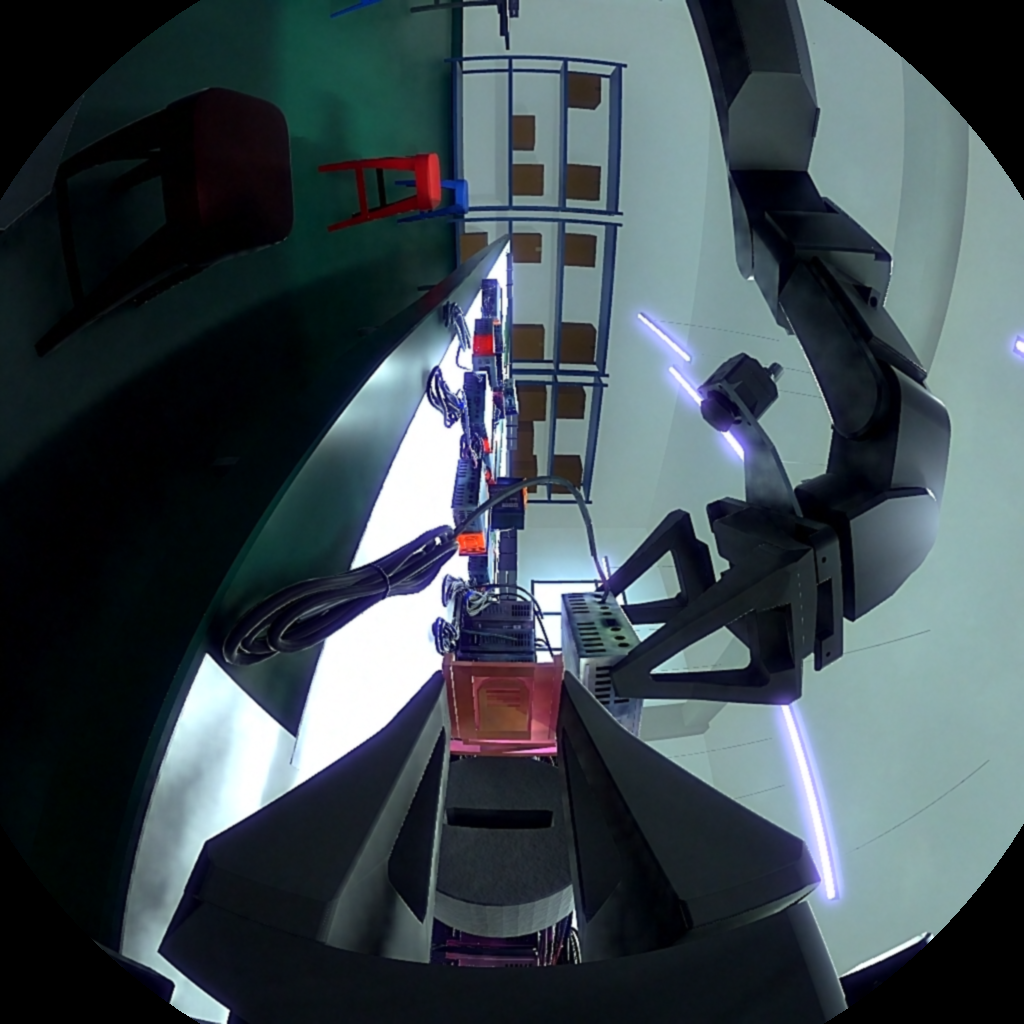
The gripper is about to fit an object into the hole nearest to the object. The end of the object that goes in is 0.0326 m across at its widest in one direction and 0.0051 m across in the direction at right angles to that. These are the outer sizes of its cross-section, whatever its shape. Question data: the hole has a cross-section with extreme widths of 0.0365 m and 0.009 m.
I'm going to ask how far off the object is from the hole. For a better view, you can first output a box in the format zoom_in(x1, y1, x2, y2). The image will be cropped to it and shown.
zoom_in(350, 600, 620, 870)
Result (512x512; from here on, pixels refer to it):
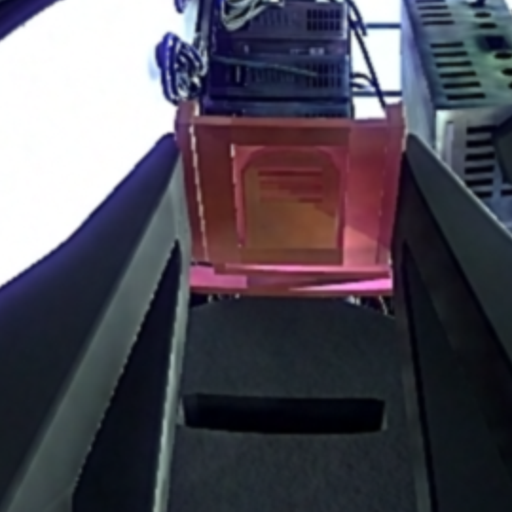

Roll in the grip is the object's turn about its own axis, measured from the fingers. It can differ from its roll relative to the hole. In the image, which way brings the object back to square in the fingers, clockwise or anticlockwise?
anticlockwise

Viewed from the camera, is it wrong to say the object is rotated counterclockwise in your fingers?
Yes

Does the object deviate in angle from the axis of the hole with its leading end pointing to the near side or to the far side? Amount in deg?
11° to the far side

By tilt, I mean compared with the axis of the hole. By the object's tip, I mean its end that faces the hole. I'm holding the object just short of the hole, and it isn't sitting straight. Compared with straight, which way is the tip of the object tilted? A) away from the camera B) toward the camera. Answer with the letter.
A

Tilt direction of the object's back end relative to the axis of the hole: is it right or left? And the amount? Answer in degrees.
0°

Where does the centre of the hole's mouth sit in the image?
(281, 415)

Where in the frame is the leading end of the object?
(292, 286)

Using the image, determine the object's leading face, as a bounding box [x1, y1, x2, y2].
[184, 272, 400, 295]

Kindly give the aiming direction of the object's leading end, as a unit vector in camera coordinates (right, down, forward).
[0.00, 0.94, 0.34]

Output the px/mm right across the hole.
5.7

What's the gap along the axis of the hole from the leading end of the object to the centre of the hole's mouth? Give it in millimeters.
33.3 mm

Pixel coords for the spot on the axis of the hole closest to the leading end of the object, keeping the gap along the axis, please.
(279, 285)

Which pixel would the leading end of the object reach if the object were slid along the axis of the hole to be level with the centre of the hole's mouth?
(293, 416)
